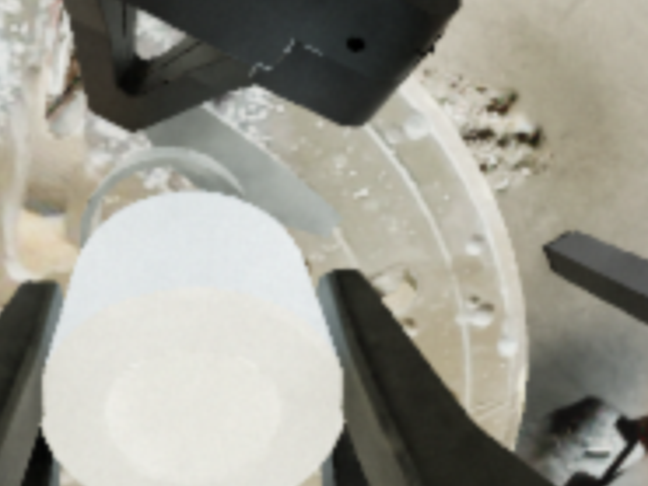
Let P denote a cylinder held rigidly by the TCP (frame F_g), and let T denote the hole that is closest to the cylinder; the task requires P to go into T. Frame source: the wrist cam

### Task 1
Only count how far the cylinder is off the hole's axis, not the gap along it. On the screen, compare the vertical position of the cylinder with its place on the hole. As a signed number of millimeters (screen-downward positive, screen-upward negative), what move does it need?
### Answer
+6.2 mm
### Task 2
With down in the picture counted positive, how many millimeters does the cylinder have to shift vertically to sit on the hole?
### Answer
6.2 mm
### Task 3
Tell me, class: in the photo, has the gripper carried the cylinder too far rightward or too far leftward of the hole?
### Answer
It has carried it too far rightward.
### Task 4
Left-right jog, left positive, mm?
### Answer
5.6 mm
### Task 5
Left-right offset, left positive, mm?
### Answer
-5.6 mm
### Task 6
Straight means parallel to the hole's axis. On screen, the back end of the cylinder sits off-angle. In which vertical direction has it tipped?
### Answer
Down
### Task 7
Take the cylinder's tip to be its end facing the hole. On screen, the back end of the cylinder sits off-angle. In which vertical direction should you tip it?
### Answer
Up
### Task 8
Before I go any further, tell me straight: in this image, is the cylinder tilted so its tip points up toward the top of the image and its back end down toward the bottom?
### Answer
Yes
